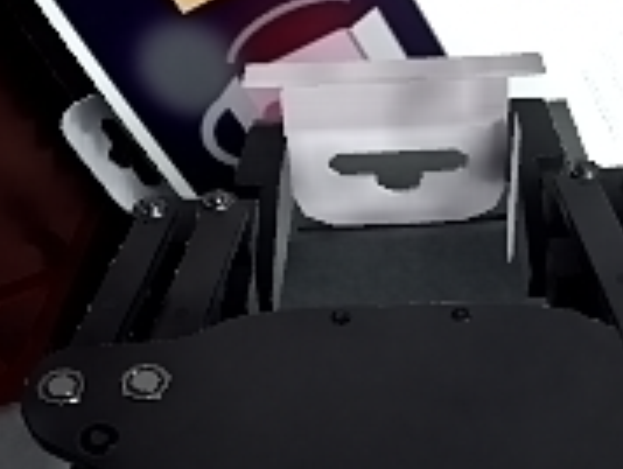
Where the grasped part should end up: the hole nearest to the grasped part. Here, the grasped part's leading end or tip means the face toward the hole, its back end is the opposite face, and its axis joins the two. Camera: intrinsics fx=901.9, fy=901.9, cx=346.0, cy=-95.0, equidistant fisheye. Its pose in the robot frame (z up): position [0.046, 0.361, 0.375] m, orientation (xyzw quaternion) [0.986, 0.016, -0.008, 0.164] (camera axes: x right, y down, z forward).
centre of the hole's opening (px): (404, 224)
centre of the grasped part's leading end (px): (400, 221)
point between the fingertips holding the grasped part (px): (397, 154)
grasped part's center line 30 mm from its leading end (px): (394, 84)
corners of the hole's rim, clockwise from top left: (297, 226), (510, 213), (511, 219), (297, 232)
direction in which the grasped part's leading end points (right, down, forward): [0.06, 0.95, 0.29]
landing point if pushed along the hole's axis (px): (400, 223)
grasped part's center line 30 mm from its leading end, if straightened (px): (392, 87)

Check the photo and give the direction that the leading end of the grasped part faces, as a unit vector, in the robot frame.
[0.09, -1.00, 0.03]

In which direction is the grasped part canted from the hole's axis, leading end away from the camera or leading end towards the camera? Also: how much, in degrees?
towards, 1.8°

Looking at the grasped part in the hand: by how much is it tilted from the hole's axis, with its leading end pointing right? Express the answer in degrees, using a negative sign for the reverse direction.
-0.9

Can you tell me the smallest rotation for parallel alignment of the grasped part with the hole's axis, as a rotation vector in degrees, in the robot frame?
[2, 0, 1]

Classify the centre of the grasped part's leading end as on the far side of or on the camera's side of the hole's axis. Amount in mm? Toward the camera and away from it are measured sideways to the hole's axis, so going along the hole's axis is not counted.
0 mm

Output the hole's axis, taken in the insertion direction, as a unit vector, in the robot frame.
[0.10, -0.99, 0.00]

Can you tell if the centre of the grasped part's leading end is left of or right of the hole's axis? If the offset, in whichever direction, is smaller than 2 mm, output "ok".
ok
